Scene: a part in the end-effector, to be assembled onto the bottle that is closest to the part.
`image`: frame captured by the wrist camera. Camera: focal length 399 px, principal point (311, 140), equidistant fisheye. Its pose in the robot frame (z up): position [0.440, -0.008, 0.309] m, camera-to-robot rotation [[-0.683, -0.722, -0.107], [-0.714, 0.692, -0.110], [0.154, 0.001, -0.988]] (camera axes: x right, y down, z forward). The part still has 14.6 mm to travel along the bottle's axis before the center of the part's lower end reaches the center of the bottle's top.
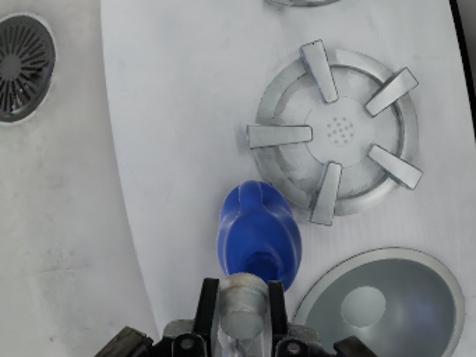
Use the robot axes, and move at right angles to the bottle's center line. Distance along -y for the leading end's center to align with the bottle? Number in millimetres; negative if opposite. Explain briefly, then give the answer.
Move right ≈ 9.8 mm, along [-0.69, -0.73, 0.00]
Move to the far side ≈ -4.6 mm, along [-0.73, 0.69, 0.00]
y: 9.8 × -0.73 + -4.6 × 0.69 = -10.3 mm
So: +10.3
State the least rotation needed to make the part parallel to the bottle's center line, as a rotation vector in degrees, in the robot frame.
[14, 11, 0]
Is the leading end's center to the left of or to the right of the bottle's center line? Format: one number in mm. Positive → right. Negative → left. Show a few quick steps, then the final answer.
Leading end at (243, 292), bottle at (262, 273)
Gap along the axis ≈ 14.6 mm
Pushed straight on, it lands at (243, 281)
Its miss has a component of 19.1 px left
Scale that way ≈ 1.95 px/mm
Offset = 19.1 / 1.95 = 9.8 mm
So: -9.8
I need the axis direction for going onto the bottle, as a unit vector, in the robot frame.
[0.00, 0.00, -1.00]
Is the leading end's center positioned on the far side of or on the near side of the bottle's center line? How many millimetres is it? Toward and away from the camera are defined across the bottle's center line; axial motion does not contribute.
4.6 mm to the far side
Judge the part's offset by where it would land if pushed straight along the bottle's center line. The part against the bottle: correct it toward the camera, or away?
toward the camera
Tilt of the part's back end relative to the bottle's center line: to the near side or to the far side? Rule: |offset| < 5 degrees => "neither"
far side
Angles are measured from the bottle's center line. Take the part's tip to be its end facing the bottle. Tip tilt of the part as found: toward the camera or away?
As found, the tip is tilted 17° toward the camera.
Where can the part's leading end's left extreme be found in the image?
(217, 292)
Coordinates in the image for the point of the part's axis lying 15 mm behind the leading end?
(242, 312)
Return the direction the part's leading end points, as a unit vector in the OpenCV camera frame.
[-0.11, -0.30, 0.95]
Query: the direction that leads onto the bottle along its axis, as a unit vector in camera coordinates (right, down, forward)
[-0.15, 0.00, 0.99]
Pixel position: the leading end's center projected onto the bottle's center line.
(263, 283)
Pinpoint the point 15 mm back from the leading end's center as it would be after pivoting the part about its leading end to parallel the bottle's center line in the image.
(243, 304)
